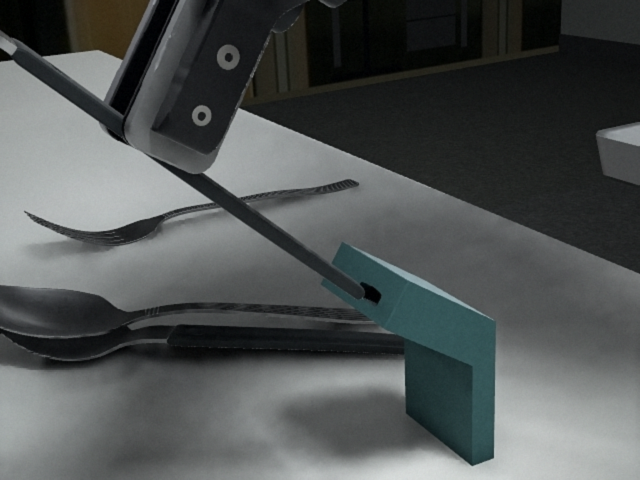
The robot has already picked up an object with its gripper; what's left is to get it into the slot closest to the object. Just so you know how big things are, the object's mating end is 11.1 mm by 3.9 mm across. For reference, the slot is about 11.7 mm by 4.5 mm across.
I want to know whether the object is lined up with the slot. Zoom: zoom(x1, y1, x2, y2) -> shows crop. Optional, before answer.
zoom(210, 180, 420, 390)
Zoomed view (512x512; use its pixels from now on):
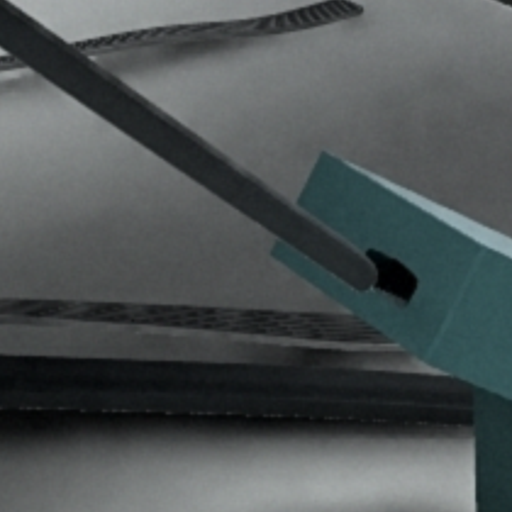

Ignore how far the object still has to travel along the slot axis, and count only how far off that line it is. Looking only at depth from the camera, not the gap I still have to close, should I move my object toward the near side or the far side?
Toward the far side.

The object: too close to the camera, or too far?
Too close
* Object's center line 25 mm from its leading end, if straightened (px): [189, 195]
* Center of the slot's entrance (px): [387, 276]

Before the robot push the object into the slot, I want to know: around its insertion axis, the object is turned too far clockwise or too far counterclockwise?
Too far clockwise

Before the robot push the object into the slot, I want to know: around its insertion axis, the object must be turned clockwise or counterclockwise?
Counterclockwise
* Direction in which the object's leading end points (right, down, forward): [0.68, 0.49, 0.55]
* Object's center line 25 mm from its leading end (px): [208, 163]
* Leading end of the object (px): [359, 269]

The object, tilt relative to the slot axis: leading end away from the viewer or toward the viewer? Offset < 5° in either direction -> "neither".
neither
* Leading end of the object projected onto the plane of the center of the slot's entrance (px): [393, 284]

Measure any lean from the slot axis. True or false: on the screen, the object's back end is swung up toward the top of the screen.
True

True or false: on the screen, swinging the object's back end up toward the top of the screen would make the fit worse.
True
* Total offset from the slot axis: 1.9 mm
